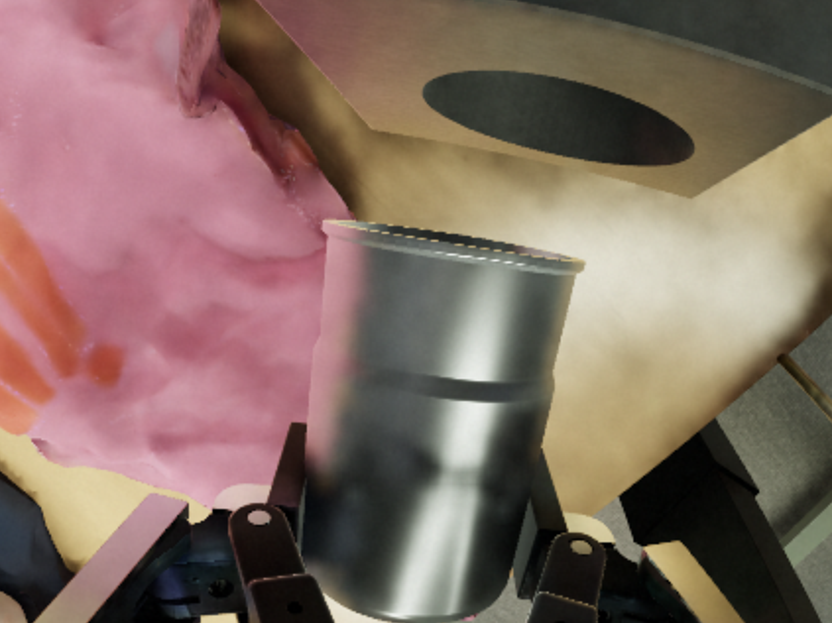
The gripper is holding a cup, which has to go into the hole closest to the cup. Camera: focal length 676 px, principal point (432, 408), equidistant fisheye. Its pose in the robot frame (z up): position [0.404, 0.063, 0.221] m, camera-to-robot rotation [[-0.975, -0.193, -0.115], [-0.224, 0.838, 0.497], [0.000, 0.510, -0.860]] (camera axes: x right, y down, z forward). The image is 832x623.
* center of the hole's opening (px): (557, 123)
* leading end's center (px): (454, 237)
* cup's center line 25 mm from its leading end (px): (437, 348)
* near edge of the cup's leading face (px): (445, 242)
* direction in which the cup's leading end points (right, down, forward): [0.15, -0.95, -0.29]
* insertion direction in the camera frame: [0.21, -0.96, -0.17]
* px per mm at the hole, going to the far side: 1.2
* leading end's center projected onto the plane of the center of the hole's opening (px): (483, 106)
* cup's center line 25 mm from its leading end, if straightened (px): (430, 348)
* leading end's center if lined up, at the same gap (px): (529, 254)
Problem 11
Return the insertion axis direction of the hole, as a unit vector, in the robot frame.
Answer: [0.00, -0.94, -0.34]
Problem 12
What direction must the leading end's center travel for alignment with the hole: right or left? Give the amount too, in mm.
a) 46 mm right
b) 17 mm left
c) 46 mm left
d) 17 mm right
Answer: d
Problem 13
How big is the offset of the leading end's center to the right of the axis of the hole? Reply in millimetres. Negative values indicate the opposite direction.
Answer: -17
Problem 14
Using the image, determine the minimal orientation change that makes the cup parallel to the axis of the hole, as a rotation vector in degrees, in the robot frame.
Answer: [6, 1, -4]
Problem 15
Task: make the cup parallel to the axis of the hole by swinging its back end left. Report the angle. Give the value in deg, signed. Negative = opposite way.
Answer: 3
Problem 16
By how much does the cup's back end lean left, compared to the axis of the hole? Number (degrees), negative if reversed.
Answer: -3
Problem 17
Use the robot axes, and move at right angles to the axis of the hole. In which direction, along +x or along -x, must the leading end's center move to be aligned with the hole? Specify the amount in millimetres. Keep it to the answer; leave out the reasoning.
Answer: 17 mm -x
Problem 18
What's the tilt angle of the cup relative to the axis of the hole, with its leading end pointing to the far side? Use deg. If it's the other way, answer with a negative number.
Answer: -7
